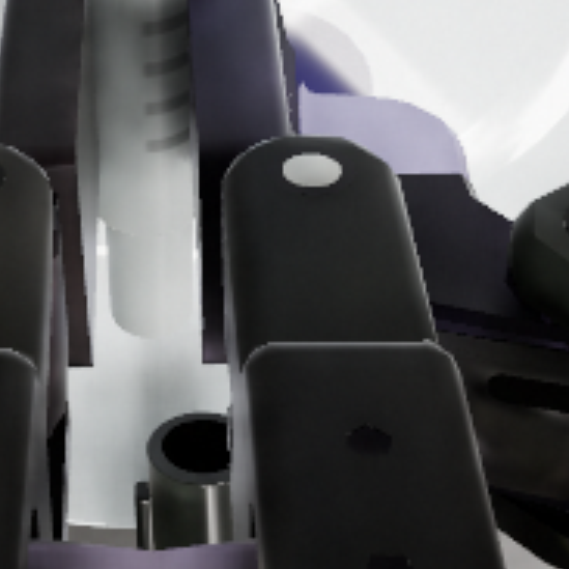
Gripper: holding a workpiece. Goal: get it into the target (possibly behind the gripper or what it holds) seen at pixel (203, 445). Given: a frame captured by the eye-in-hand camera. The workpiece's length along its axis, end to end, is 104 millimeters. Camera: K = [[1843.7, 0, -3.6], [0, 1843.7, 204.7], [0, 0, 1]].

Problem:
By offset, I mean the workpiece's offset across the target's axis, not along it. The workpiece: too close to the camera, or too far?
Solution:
Too far
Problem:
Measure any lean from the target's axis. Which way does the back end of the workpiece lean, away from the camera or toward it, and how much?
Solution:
Toward the camera, 16 degrees.
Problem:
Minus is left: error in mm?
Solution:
-5.1 mm
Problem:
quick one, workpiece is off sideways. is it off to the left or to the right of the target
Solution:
to the left
